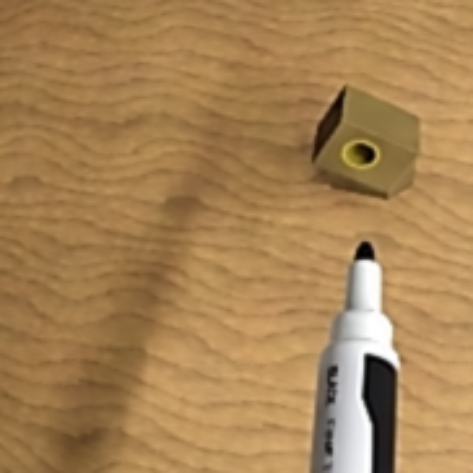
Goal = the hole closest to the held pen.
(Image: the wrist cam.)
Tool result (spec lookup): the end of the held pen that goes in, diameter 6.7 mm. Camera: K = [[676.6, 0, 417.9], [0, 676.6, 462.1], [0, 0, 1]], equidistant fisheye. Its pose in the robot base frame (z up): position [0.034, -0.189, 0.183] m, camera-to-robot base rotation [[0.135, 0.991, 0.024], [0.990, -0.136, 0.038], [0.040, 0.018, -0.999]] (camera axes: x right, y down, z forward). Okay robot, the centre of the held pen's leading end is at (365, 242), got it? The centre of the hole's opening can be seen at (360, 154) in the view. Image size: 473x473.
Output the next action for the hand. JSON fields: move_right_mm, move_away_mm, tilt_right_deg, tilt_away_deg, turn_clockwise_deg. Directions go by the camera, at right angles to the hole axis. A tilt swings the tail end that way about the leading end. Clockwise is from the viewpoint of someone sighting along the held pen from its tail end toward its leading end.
{"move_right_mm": -2.6, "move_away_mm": 3.7, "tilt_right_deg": 0, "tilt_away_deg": 0, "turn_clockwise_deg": 0}
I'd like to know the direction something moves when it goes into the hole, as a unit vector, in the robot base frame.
[-0.91, 0.14, -0.39]
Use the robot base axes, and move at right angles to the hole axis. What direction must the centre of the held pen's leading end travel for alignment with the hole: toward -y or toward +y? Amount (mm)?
-y, 3.0 mm
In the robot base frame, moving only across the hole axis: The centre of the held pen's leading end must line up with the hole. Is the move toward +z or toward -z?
-z
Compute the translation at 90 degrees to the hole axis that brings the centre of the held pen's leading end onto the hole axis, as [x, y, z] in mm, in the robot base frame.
[0.9, -3.0, -3.2]
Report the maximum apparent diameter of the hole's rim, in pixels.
32 px
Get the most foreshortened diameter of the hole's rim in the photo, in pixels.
23 px
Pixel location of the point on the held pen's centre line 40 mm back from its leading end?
(355, 418)
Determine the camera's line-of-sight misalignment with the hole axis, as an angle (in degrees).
42.0°
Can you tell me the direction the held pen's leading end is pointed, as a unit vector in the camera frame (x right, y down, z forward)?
[0.01, -0.93, 0.37]
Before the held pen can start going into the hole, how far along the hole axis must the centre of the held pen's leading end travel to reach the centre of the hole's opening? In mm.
31.2 mm
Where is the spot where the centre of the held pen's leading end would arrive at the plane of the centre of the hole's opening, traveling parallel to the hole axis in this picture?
(372, 144)
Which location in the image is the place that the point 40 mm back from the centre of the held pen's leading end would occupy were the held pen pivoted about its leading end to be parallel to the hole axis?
(356, 417)
